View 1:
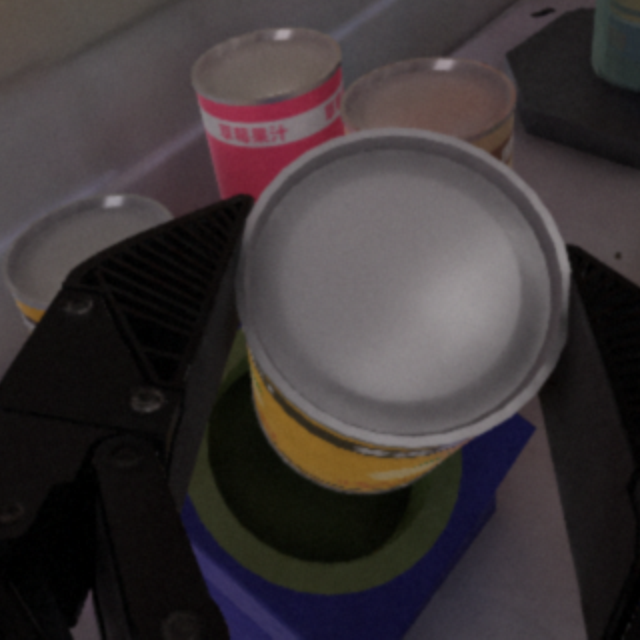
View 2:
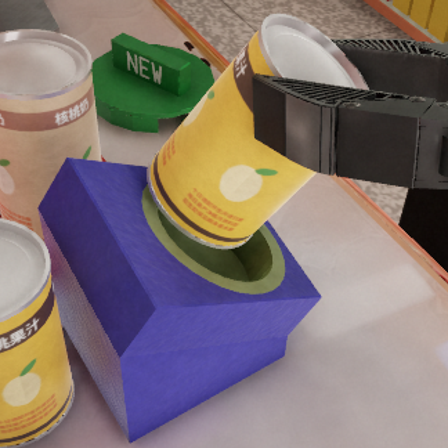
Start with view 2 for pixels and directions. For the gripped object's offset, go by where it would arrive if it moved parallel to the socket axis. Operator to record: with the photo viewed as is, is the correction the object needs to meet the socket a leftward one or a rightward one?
Rightward
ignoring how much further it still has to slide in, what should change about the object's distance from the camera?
make it closer
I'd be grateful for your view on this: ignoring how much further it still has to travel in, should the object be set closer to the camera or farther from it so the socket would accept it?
closer
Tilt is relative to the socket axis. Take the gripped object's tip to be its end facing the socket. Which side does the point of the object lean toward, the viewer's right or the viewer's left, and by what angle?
The viewer's left, 6°
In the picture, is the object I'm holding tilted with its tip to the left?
Yes
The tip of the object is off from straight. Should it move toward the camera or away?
toward
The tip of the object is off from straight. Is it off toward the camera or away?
away
